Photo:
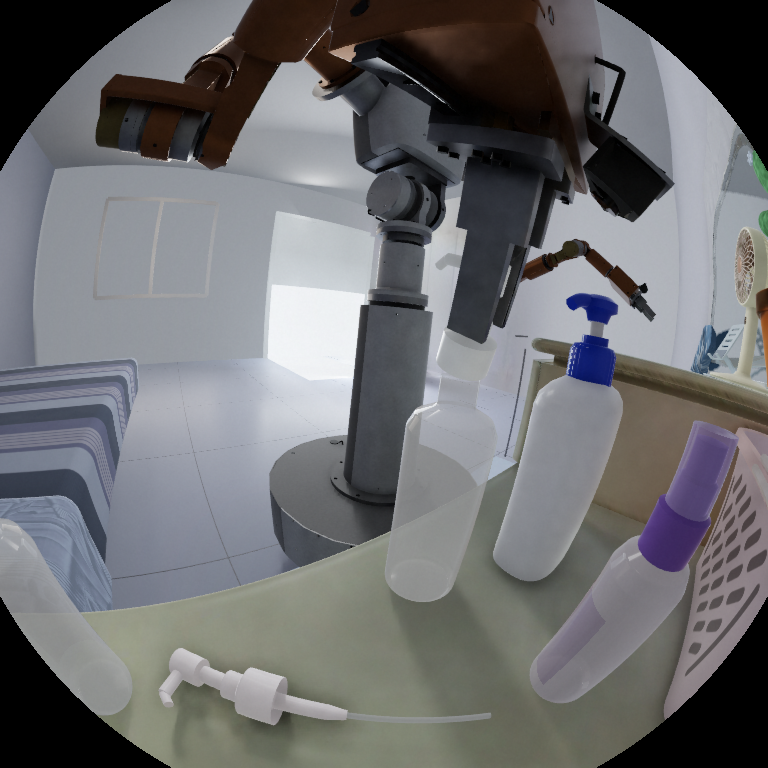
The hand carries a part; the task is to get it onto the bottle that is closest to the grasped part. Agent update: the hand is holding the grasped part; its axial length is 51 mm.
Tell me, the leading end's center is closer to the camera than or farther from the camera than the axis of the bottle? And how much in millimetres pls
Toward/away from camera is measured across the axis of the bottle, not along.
farther, 0.6 mm
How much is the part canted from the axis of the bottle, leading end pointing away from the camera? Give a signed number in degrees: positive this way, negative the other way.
+19
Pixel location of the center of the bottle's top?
(456, 404)
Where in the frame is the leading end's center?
(461, 366)
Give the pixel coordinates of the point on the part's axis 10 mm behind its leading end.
(467, 347)
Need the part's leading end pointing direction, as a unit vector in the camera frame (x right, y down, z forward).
[-0.13, 0.83, 0.54]
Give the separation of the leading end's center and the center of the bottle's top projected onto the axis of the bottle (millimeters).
18.6 mm
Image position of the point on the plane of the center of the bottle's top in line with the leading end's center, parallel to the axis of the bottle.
(455, 404)
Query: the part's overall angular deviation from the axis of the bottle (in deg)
20 degrees
